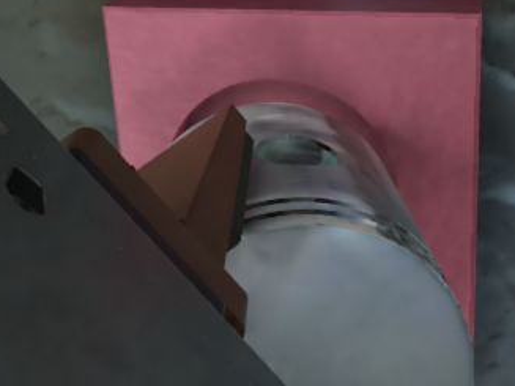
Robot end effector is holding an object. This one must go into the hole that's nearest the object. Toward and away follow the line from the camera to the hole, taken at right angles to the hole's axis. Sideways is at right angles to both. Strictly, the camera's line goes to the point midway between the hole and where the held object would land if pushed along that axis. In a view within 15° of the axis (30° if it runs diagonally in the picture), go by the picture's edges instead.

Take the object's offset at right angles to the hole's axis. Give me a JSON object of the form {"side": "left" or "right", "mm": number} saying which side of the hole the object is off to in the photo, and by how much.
{"side": "right", "mm": 1.3}

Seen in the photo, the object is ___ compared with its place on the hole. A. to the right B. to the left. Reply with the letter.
A

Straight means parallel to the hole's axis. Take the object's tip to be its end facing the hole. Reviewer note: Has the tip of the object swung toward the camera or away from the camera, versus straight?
The tip has swung 12° away from the camera.

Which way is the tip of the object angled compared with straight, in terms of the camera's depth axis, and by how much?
Away from the camera, 12°

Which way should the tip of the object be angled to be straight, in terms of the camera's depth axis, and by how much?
Toward the camera, 12°

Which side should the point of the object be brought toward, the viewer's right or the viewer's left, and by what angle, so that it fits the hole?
The viewer's right, 14°

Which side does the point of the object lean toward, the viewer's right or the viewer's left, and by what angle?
The viewer's left, 14°

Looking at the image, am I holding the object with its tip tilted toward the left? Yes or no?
Yes

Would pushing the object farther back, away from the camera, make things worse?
No

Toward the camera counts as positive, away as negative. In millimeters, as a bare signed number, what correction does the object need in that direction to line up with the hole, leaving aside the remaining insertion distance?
-5.2
